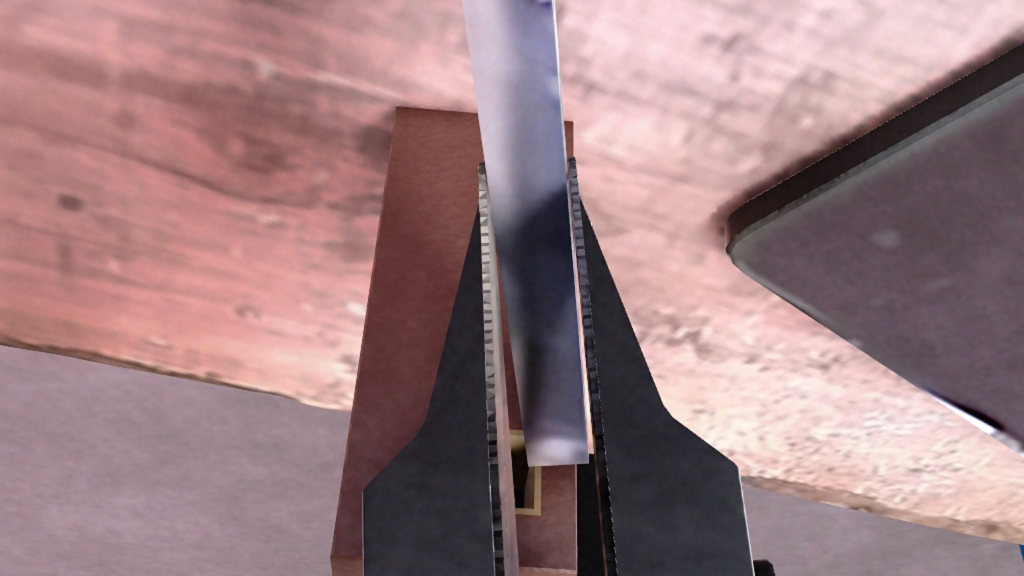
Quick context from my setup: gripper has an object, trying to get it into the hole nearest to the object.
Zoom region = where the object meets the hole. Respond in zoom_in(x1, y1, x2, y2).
zoom_in(400, 236, 740, 576)
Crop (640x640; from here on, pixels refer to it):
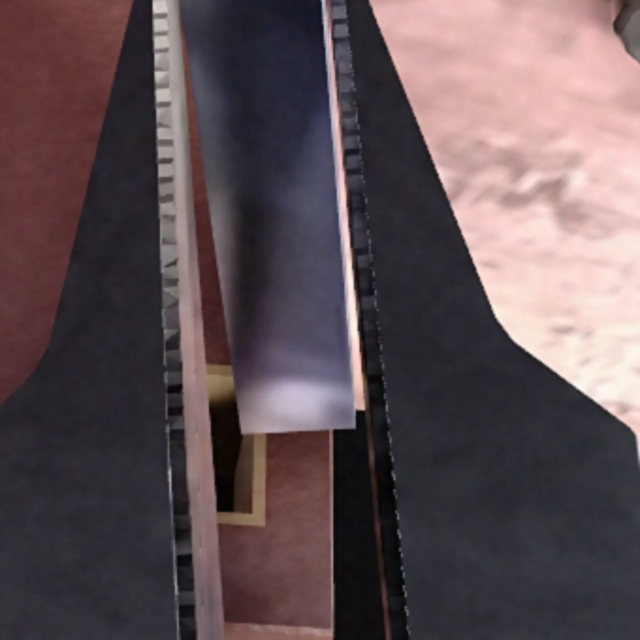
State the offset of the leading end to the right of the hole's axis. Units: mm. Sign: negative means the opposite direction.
7.7
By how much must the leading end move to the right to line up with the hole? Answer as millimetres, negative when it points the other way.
-7.7
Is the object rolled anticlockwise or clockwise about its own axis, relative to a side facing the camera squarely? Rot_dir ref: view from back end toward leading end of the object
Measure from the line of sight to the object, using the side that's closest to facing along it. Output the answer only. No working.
Clockwise
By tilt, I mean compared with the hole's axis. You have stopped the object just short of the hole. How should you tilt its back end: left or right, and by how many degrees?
Right, 12°
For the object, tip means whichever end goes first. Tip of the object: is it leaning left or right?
Right.
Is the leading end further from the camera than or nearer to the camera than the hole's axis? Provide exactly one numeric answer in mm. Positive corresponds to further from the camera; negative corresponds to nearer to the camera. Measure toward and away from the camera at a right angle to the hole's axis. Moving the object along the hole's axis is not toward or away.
1.9
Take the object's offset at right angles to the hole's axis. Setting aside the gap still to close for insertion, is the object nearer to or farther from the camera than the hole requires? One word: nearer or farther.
farther
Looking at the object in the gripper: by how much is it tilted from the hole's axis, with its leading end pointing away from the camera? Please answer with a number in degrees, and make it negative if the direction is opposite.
-8
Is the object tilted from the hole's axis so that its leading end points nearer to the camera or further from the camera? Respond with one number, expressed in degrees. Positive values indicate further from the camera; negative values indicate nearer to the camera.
-8
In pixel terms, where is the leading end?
(297, 386)
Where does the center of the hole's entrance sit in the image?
(178, 439)
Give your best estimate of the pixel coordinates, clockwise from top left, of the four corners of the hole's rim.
(107, 367), (255, 378), (252, 513), (97, 503)
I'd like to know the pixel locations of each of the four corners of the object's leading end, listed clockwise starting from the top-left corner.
(242, 346), (352, 341), (355, 428), (241, 434)
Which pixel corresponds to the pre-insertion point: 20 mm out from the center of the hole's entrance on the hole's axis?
(201, 295)
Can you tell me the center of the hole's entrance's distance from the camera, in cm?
14.7 cm
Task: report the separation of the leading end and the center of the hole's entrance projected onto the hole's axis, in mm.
7.7 mm
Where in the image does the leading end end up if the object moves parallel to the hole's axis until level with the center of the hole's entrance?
(285, 438)
